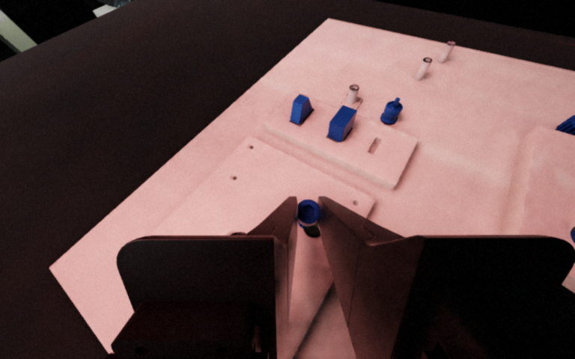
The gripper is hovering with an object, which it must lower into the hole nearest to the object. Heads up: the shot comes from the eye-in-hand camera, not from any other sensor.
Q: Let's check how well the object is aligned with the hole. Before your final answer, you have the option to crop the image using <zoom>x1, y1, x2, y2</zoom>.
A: <zoom>250, 160, 350, 260</zoom>
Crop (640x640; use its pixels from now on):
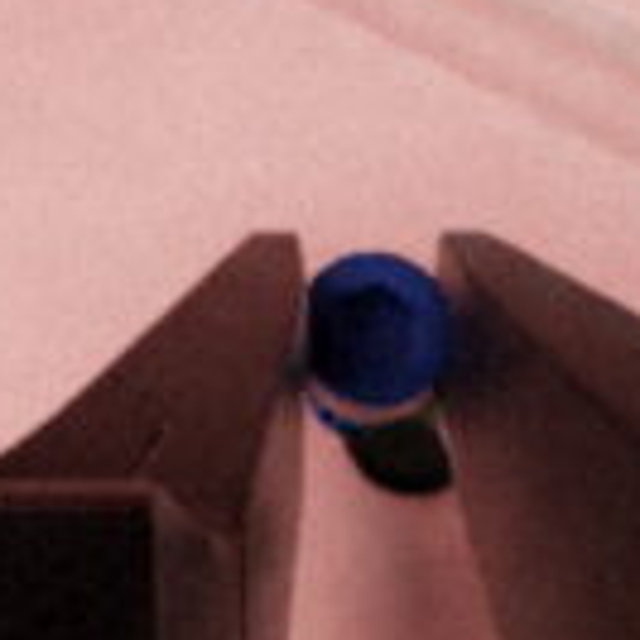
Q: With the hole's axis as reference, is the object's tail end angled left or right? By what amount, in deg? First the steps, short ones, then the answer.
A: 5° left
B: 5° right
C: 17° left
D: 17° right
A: Bottom at (348, 393)
20 mm back along its center line: (366, 348)
If it were straight, that would be at (346, 319)
The difference has a component of 21.7 px right
At about 11.94 px/mm, that's 21.7 / 11.94 = 1.8 mm
Its tail end leans asin(1.8 / 20) = 5° that way, so its bottom points left
Answer: B
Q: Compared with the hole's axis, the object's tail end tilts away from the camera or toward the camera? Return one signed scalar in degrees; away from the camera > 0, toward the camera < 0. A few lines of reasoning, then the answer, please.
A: Bottom at (348, 393)
20 mm back along its center line: (366, 348)
If it were straight, that would be at (346, 319)
The difference has a component of 27.2 px toward the camera
At about 11.17 px/mm, that's 27.2 / 11.17 = 2.4 mm
Its tail end leans asin(2.4 / 20) = 7° that way, so its bottom points away from the camera
Answer: -7
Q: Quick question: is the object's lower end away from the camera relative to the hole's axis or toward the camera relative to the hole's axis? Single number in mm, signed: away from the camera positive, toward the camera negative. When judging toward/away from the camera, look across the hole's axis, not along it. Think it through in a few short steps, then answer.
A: Bottom at (348, 393), hole at (408, 429)
Gap along the axis ≈ 2.4 mm
Pushed straight in, it lands at (348, 401)
Its miss has a component of 24.1 px away from the camera
Scale that way ≈ 9.83 px/mm
Offset = 24.1 / 9.83 = 2.5 mm
Answer: +2.5
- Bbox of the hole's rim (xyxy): [364, 386, 453, 474]
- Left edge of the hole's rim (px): (363, 426)
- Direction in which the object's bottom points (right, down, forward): [0.00, 0.38, 0.92]
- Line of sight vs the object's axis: 12°
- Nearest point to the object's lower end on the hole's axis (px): (409, 422)
